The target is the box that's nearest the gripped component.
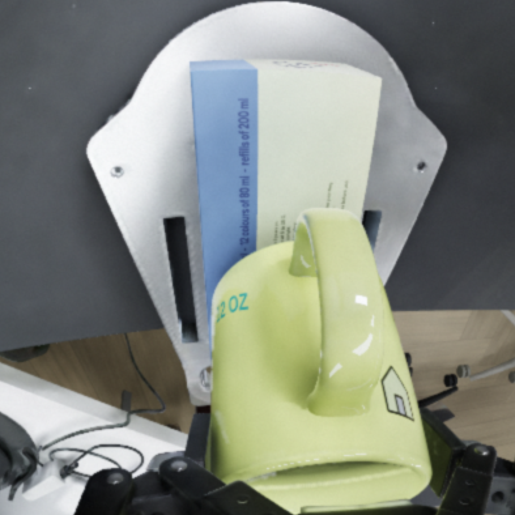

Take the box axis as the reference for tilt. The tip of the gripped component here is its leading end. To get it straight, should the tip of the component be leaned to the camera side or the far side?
Lean it 4.6° to the far side.

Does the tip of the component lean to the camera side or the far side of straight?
It leans to the camera side, by 4.6°.

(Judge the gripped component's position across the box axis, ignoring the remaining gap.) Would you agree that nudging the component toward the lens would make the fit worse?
No

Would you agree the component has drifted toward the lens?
No

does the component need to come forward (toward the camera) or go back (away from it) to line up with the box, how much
forward, 11.5 mm

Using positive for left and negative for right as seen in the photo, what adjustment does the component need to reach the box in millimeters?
+5.6 mm

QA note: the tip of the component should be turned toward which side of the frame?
Left

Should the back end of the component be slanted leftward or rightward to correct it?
It should be slanted rightward.

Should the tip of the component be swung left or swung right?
It should be swung left.
